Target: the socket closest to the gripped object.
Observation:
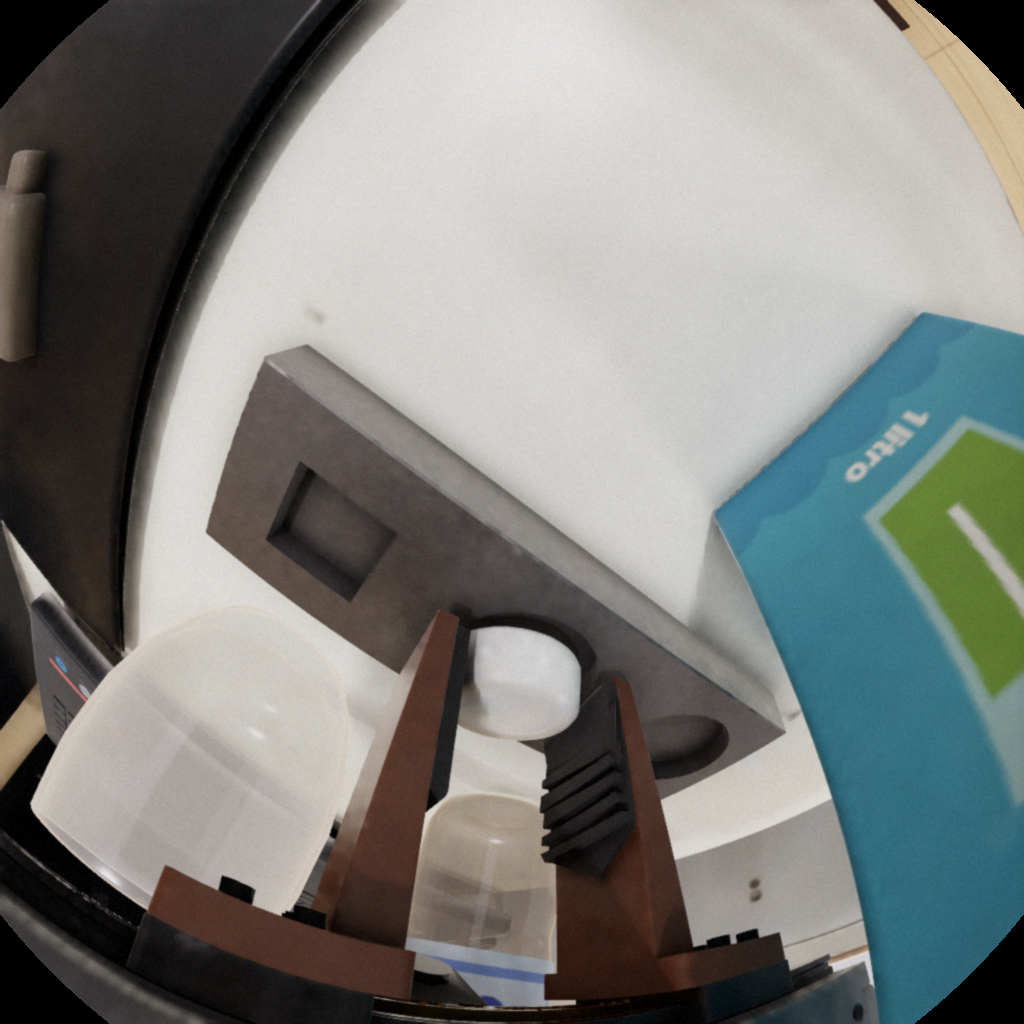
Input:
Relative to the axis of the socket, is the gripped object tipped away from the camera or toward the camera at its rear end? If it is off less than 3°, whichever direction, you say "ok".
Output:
away
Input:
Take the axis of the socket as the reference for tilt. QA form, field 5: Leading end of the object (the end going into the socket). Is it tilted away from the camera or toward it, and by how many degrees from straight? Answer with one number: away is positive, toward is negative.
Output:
-9°
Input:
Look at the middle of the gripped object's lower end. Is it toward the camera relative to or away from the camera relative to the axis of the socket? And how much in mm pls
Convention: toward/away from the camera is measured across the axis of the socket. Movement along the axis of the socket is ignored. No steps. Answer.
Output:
toward, 4.3 mm
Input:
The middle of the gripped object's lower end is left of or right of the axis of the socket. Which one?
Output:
left
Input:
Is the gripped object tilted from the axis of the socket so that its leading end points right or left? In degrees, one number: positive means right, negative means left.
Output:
-2
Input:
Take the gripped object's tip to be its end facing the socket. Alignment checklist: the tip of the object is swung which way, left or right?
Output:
left
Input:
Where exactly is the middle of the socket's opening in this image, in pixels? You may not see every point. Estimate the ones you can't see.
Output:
(522, 669)
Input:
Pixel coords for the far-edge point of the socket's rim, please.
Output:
(513, 713)
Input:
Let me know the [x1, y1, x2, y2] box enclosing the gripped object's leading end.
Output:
[444, 625, 580, 701]
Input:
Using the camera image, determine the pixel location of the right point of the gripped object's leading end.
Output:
(579, 676)
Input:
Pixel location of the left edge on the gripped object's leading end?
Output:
(443, 657)
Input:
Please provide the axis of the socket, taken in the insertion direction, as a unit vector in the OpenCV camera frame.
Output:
[0.13, -0.46, 0.88]
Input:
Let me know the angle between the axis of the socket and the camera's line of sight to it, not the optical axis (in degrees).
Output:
48°
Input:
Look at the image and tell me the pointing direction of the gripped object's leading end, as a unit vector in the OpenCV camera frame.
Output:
[0.11, -0.60, 0.79]
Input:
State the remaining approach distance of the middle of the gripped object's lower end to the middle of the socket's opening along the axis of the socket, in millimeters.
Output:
3.9 mm
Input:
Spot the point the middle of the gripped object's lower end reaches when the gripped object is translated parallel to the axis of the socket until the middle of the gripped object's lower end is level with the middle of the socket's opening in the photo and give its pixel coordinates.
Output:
(513, 655)
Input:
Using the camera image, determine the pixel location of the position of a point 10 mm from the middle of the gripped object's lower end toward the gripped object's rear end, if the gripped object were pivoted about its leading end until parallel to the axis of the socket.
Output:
(505, 701)
